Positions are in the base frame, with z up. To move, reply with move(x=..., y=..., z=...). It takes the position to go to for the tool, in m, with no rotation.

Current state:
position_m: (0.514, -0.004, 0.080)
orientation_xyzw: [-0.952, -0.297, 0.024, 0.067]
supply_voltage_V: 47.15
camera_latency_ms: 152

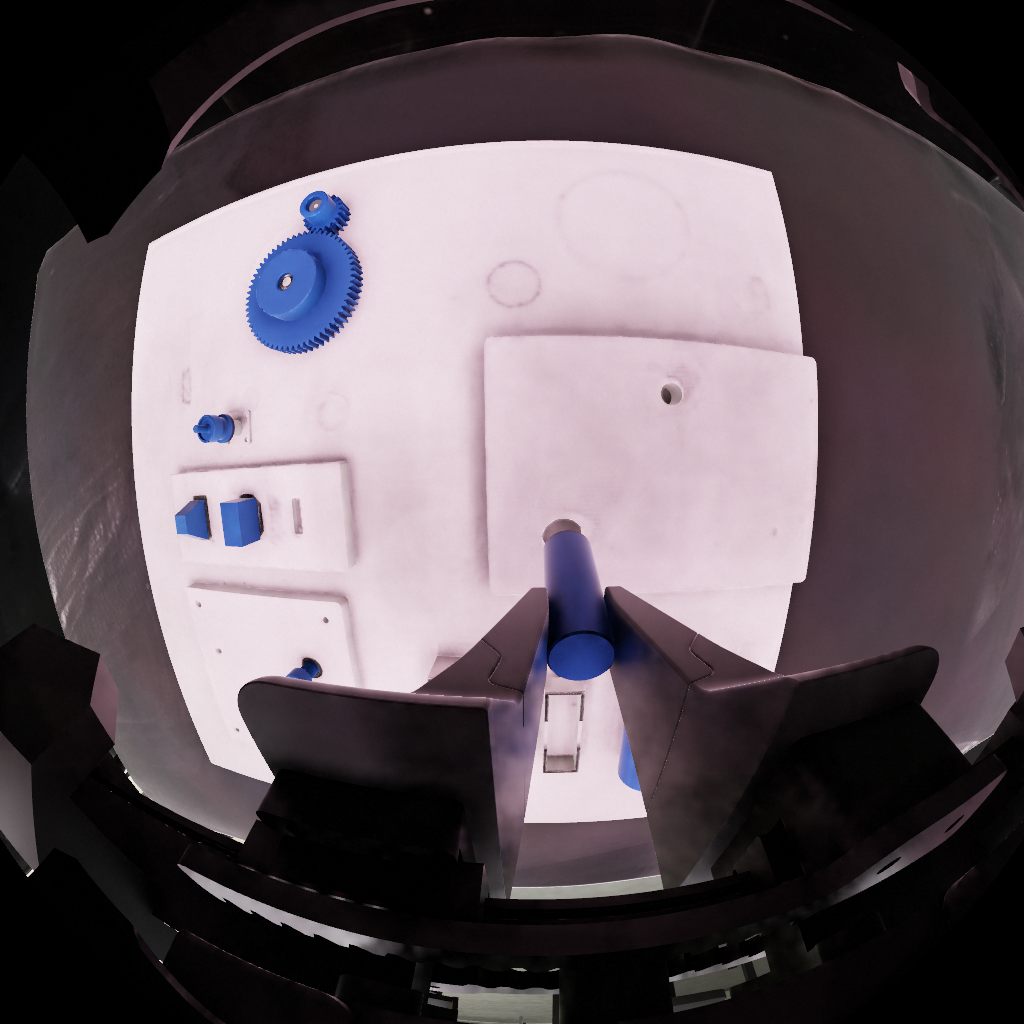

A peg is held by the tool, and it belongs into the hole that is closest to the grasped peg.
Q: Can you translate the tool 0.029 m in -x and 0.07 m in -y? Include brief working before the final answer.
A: Now at (0.514, -0.004, 0.080)
Move by (-0.029, -0.070, 0.000)
x: 0.514 - 0.029 = 0.485
y: -0.004 - 0.070 = -0.074
z: 0.080 + 0.000 = 0.080
Answer: move(x=0.485, y=-0.074, z=0.080)
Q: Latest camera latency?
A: 152 ms
